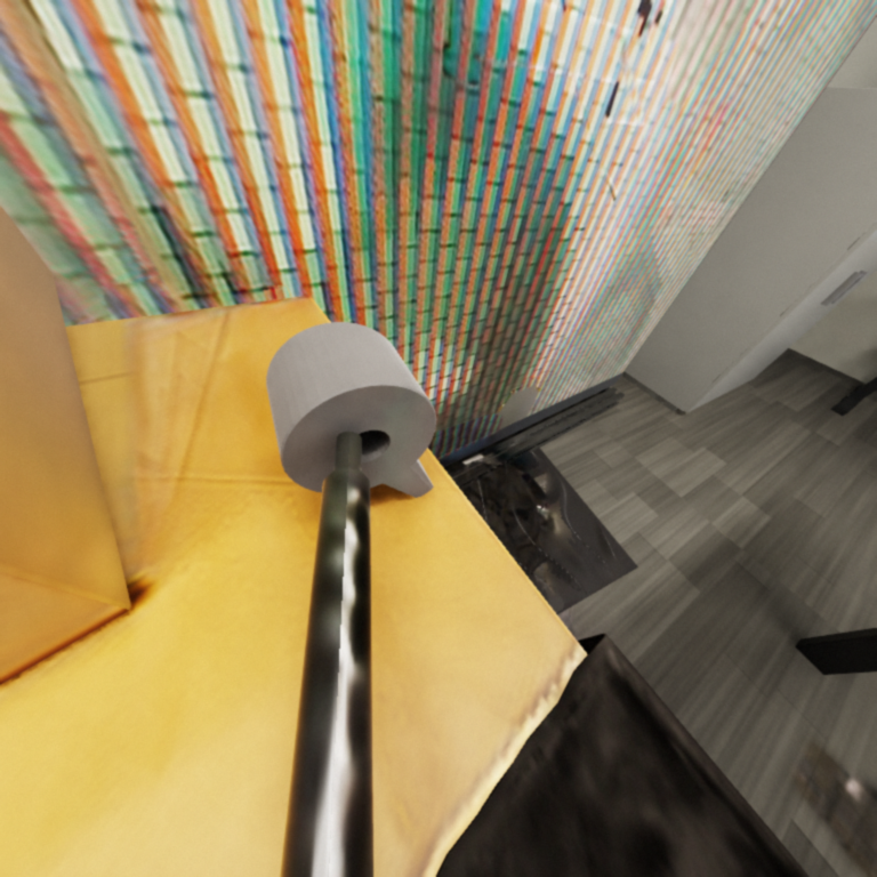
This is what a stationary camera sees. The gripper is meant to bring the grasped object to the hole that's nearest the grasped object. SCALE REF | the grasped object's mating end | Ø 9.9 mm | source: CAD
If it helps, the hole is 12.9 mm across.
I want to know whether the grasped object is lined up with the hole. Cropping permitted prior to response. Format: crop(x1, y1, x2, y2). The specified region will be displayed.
crop(240, 340, 440, 540)
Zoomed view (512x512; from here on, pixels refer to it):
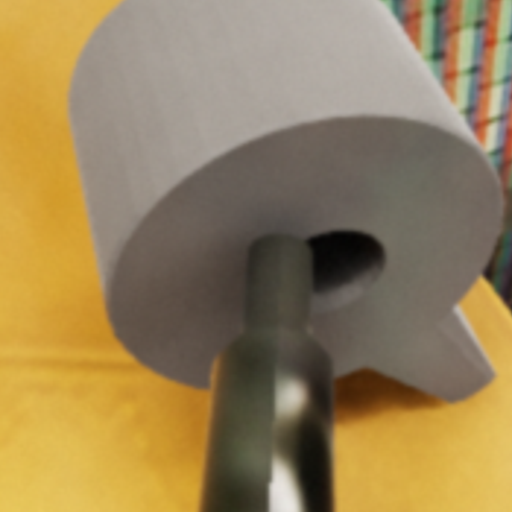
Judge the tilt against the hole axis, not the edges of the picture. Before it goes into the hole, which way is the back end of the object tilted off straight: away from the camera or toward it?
The back end is tilted 2° toward the camera.
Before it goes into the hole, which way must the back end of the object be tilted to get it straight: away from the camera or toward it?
The back end must be tilted 2° away from the camera.
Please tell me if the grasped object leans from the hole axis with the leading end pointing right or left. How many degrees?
Right, 17°
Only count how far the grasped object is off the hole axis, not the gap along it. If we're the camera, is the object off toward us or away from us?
toward us
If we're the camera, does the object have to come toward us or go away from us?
away from us
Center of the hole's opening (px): (328, 273)
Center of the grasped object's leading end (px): (280, 253)
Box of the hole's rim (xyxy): [266, 230, 385, 314]
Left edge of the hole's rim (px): (269, 297)
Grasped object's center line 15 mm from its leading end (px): (273, 389)
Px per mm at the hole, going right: 9.5
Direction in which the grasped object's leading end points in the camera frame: [-0.15, -0.76, 0.63]
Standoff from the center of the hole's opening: 1.6 mm
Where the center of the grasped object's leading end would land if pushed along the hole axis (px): (276, 242)
